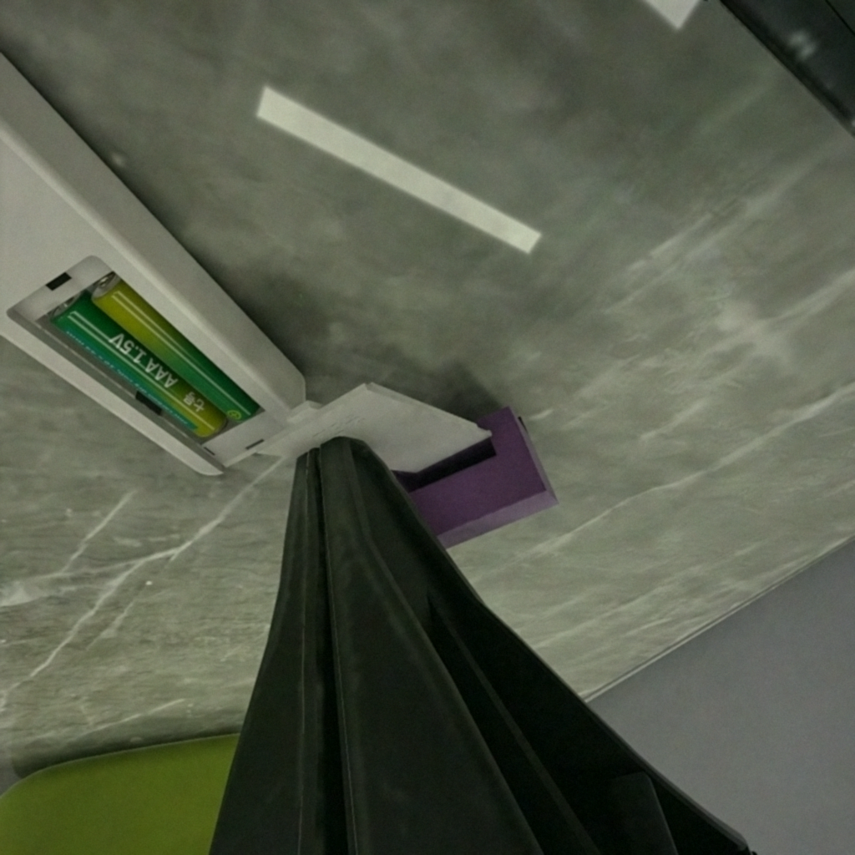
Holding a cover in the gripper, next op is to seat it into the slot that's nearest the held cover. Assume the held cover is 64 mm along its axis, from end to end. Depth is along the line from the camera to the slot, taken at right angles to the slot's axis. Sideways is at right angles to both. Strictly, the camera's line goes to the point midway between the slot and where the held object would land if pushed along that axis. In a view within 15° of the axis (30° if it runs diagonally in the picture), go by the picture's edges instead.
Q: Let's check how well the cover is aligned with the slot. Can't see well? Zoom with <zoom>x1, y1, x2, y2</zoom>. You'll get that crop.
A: <zoom>280, 180, 650, 550</zoom>
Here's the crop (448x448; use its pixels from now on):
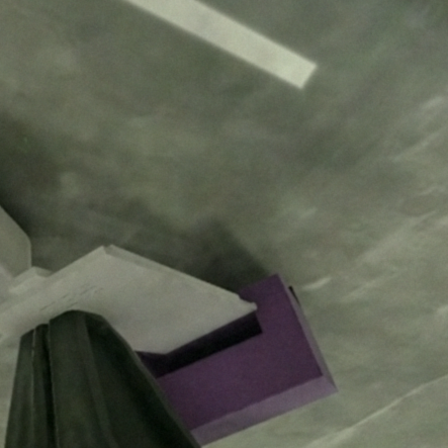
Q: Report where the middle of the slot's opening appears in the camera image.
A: [199, 343]
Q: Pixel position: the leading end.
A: [210, 329]
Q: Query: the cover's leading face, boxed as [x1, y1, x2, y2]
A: [165, 303, 257, 354]
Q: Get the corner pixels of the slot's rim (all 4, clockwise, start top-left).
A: [140, 354], [251, 304], [263, 332], [149, 382]
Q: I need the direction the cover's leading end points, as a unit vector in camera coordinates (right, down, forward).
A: [0.43, 0.13, 0.89]
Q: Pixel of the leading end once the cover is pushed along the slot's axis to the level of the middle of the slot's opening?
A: [212, 330]
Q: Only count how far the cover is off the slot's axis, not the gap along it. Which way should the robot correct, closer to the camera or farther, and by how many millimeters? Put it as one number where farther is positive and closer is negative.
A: +1.0 mm
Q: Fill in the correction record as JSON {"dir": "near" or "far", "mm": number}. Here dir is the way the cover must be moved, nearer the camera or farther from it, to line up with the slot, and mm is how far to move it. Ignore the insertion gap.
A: {"dir": "far", "mm": 1.0}
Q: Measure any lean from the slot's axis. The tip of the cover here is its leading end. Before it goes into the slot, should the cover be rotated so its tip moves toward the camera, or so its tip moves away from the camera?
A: It should be rotated so its tip moves away from the camera.
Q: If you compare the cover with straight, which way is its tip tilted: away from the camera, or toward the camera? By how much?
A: Toward the camera, 3.2 degrees
